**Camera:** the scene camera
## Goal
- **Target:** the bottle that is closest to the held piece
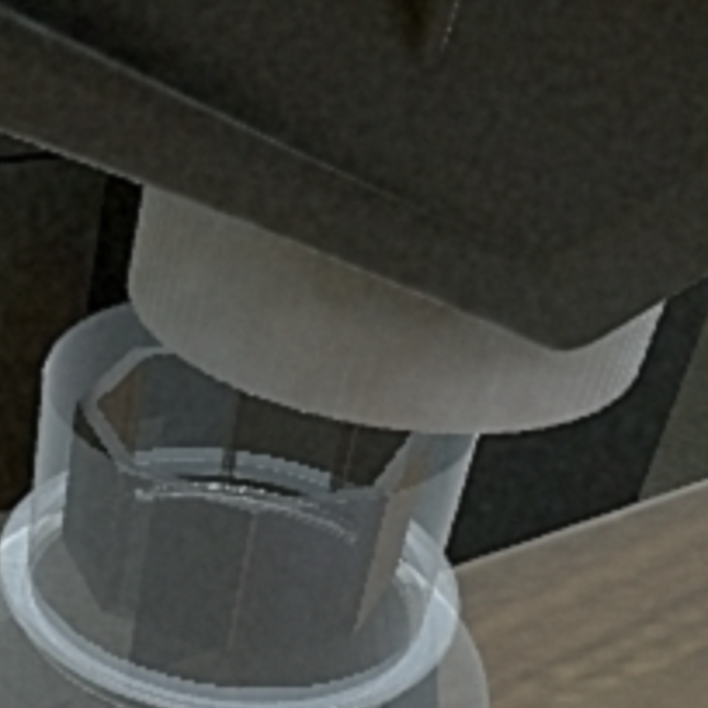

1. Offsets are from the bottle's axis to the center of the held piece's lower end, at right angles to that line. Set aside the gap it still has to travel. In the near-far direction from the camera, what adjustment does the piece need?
Move it nearer the camera.
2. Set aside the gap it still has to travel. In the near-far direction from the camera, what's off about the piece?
It's too far from the camera.
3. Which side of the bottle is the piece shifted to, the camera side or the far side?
The far side, 7.1 mm.
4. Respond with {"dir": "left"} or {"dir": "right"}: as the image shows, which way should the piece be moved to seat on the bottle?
{"dir": "left"}
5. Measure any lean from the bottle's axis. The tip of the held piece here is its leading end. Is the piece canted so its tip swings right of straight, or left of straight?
Left
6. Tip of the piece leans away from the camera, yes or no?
No
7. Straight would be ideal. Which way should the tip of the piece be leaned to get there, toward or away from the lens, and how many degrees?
Away from the lens, 2.4°
